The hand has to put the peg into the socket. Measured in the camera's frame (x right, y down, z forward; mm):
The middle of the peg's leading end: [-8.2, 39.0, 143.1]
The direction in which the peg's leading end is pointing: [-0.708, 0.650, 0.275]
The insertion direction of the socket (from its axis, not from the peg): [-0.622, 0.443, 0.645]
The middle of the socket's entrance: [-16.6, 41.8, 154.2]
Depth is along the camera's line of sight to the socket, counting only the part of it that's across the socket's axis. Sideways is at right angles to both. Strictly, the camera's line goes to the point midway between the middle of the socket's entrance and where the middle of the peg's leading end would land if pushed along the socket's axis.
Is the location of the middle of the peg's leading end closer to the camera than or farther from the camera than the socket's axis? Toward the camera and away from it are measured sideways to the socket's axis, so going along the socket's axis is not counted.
closer

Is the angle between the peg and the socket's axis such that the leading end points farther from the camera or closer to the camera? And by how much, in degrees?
22 degrees closer

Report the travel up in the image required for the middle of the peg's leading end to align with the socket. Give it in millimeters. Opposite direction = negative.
3.4

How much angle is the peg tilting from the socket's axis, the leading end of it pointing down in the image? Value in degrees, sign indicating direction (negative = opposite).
13
